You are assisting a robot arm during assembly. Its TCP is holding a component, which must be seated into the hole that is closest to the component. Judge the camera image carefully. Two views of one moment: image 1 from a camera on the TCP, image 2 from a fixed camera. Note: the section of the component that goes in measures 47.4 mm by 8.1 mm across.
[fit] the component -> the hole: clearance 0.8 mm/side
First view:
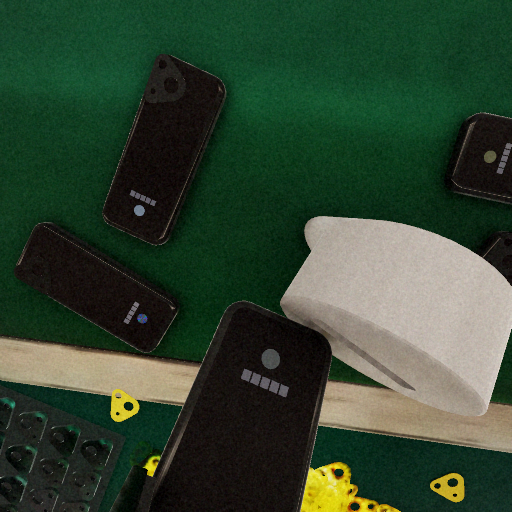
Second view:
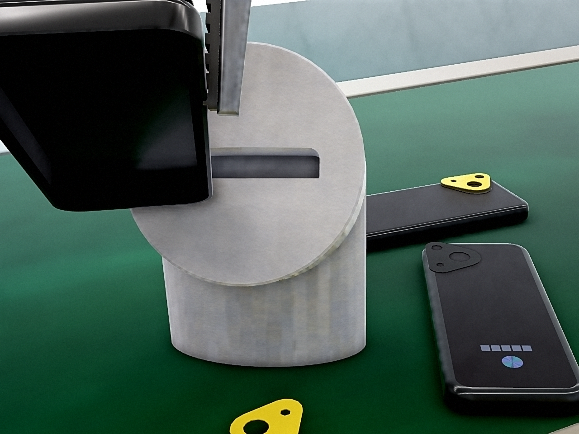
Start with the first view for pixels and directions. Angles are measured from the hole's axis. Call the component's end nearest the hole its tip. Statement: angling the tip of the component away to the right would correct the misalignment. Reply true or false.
true
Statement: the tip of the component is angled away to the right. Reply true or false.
false
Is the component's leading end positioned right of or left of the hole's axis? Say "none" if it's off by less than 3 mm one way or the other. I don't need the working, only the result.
Left
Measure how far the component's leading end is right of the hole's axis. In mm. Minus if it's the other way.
-33.8
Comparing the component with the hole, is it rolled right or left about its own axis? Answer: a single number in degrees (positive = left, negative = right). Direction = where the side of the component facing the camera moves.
6.0
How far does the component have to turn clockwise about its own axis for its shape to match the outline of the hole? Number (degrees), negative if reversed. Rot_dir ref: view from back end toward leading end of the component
6.0
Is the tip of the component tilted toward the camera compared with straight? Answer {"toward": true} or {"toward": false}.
{"toward": false}
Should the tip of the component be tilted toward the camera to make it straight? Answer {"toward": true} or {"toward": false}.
{"toward": true}
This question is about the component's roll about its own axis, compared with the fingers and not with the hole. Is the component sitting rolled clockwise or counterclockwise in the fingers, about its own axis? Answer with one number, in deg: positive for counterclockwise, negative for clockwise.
6.4
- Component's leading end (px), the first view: (282, 317)
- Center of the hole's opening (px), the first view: (362, 354)
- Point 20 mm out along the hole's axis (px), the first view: (339, 402)
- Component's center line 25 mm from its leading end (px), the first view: (263, 378)
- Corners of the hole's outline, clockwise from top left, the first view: (308, 318), (318, 318), (420, 392), (402, 386)
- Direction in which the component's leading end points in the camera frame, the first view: [0.34, -0.80, 0.49]
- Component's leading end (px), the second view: (135, 196)
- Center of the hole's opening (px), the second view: (241, 162)
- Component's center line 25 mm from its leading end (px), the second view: (126, 172)
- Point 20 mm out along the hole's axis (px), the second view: (229, 154)
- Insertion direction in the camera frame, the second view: [0.11, 0.05, 0.99]
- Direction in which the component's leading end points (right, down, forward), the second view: [-0.08, 0.25, 0.96]
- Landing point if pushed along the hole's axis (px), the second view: (140, 197)
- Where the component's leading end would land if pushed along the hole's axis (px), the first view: (288, 308)
